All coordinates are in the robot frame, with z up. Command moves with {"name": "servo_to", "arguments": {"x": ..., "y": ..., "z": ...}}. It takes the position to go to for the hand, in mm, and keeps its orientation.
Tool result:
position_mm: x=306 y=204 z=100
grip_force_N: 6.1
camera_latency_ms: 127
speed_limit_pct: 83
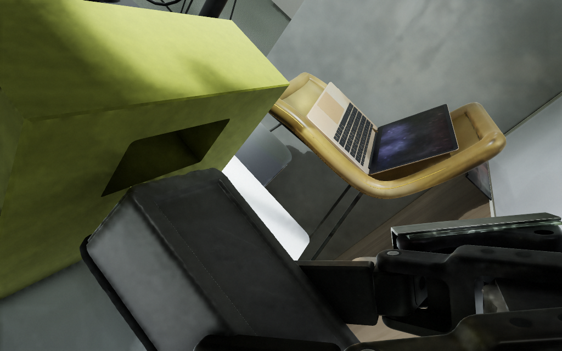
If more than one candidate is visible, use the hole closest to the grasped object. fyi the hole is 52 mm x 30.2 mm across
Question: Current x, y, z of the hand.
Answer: x=306 y=204 z=100

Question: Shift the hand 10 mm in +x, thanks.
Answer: {"name": "servo_to", "arguments": {"x": 316, "y": 204, "z": 100}}
